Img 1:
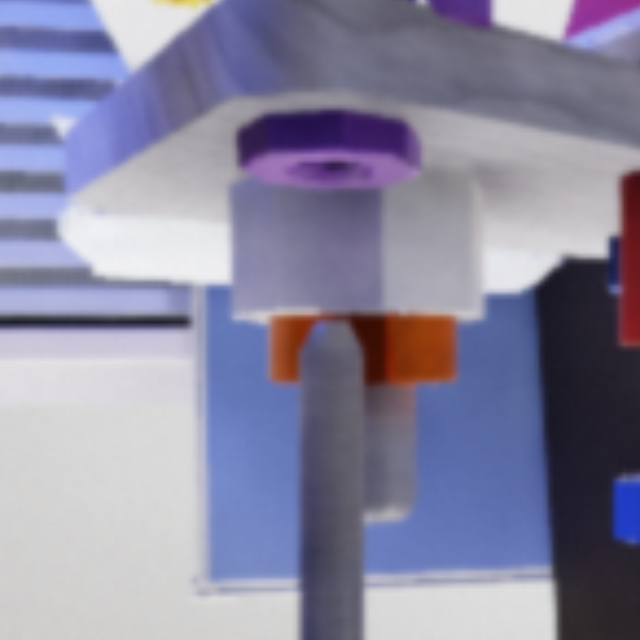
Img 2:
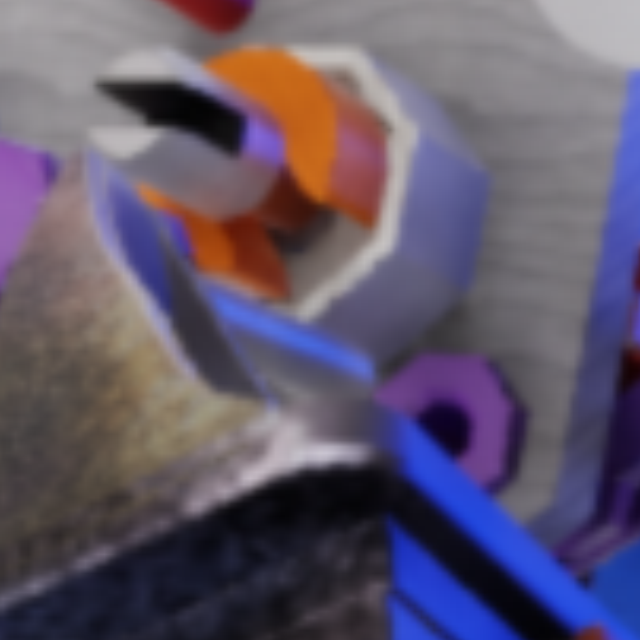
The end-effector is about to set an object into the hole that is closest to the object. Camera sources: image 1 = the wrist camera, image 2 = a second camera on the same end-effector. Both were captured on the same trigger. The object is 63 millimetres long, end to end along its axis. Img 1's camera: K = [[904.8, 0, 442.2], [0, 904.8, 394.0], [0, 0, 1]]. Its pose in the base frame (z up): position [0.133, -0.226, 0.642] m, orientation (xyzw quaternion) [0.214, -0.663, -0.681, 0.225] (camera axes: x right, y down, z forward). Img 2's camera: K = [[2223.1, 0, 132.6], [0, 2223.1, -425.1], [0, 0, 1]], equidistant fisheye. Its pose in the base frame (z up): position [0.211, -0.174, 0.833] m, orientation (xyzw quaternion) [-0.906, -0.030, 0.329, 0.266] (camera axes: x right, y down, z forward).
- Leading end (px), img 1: [331, 322]
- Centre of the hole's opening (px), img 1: [331, 172]
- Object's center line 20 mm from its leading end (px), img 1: [331, 505]
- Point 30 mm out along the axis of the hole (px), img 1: [333, 452]
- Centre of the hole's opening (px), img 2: [435, 431]
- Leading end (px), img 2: [359, 382]
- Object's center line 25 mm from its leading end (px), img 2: [231, 328]
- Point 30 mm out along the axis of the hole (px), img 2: [291, 369]
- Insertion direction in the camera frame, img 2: [0.58, 0.50, 0.64]
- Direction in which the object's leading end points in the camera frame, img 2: [0.57, 0.49, 0.66]
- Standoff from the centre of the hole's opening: 15.9 mm
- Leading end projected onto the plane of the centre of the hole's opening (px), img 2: [432, 414]
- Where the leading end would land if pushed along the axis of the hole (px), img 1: [329, 176]
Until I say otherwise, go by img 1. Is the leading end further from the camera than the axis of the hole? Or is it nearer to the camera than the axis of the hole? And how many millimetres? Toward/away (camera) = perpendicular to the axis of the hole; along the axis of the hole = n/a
2.1 mm further
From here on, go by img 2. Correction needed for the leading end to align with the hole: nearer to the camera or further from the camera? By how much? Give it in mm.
1.3 mm nearer
